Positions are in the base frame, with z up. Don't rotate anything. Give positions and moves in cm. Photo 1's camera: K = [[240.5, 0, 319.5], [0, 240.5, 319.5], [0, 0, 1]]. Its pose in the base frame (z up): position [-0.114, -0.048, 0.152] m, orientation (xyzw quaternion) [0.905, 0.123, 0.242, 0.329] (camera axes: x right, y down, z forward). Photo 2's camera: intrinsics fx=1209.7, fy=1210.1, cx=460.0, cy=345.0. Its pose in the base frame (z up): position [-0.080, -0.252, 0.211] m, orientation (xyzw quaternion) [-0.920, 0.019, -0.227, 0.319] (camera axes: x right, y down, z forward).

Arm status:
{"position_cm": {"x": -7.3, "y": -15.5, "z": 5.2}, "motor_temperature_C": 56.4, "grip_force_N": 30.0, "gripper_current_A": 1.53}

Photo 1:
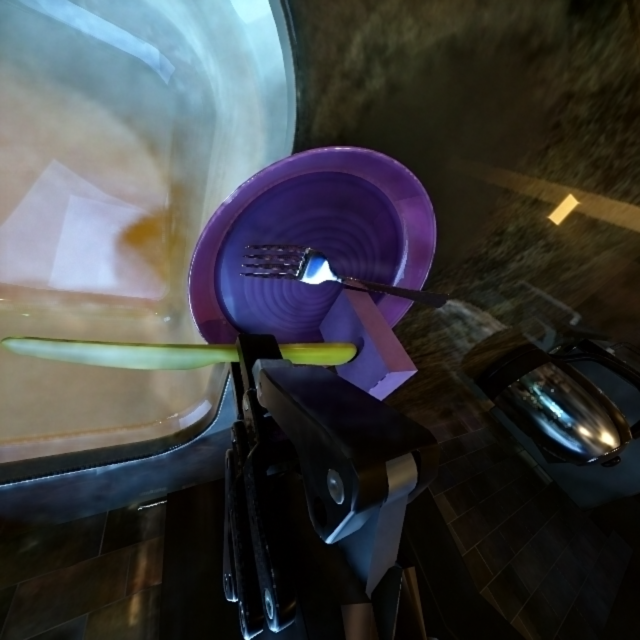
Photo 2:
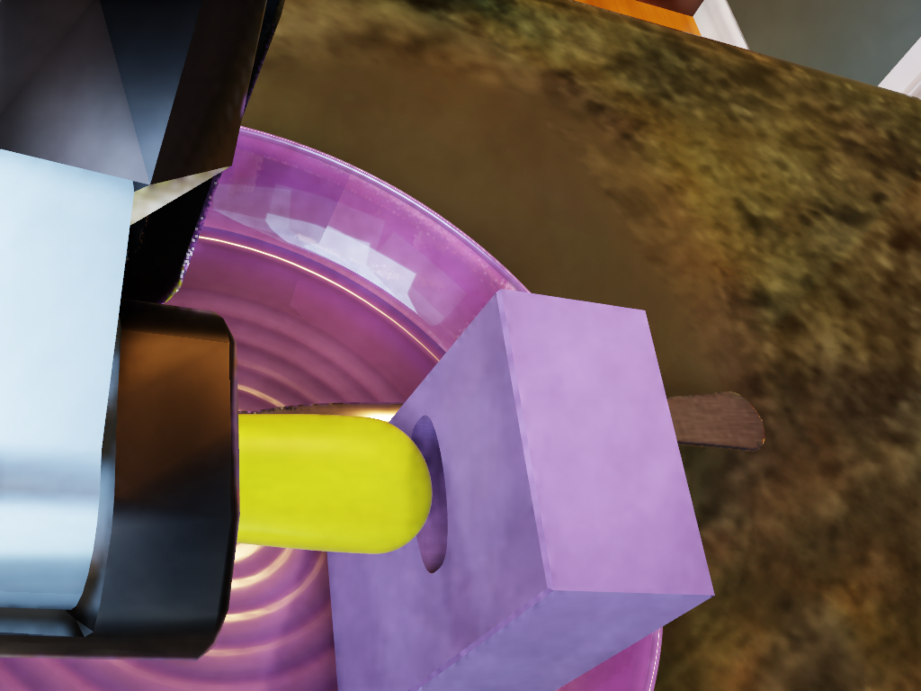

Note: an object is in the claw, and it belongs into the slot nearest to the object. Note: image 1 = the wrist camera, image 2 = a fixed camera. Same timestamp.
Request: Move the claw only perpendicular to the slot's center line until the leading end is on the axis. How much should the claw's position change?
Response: {"x": 0.0, "y": 0.1, "z": -0.4}
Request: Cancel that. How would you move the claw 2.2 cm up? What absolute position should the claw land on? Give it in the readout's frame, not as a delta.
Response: {"x": -7.3, "y": -15.5, "z": 7.4}
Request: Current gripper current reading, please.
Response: 1.53 A
